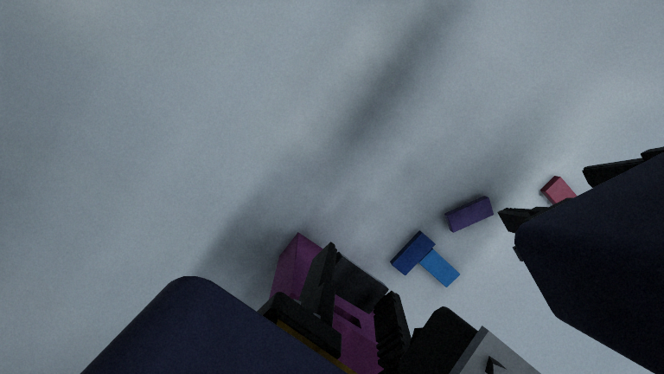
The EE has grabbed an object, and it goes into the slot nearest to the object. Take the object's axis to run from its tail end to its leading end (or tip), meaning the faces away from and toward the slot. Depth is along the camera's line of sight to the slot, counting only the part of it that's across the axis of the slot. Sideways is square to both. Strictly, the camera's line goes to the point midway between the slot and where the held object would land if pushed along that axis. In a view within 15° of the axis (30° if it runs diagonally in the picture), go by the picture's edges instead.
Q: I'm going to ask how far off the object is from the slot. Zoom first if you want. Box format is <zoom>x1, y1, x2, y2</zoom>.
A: <zoom>260, 214, 420, 374</zoom>
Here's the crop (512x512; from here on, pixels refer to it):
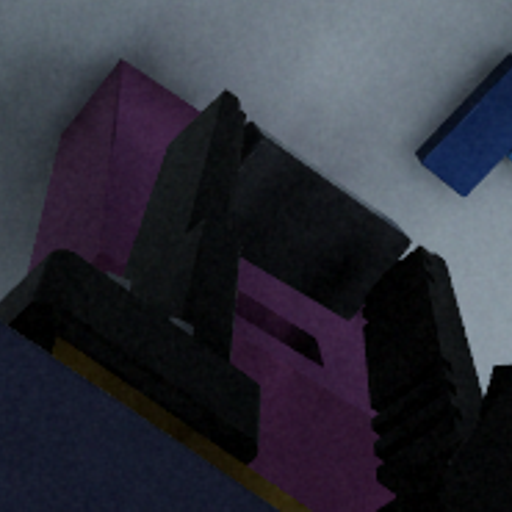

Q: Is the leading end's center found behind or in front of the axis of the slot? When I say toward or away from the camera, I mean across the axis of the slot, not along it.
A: in front

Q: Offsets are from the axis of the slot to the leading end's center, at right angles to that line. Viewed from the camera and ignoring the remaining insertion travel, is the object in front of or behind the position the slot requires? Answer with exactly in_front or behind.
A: in_front

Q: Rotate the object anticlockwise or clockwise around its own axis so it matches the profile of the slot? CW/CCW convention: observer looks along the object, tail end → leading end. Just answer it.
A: clockwise

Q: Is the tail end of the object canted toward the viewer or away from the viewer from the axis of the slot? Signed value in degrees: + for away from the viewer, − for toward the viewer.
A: +8.9

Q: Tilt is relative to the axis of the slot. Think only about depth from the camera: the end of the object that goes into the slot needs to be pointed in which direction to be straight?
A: Away from the camera

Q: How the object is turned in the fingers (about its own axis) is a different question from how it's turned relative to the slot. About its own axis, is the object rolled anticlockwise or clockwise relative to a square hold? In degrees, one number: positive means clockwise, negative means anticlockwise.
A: -15.4

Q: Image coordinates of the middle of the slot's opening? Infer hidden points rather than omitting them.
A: (236, 300)

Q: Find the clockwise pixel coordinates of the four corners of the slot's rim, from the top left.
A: (147, 232), (316, 338), (324, 369), (147, 258)

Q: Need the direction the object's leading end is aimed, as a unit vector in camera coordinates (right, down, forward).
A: [-0.64, 0.77, -0.04]

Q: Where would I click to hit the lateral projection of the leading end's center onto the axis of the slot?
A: (286, 242)
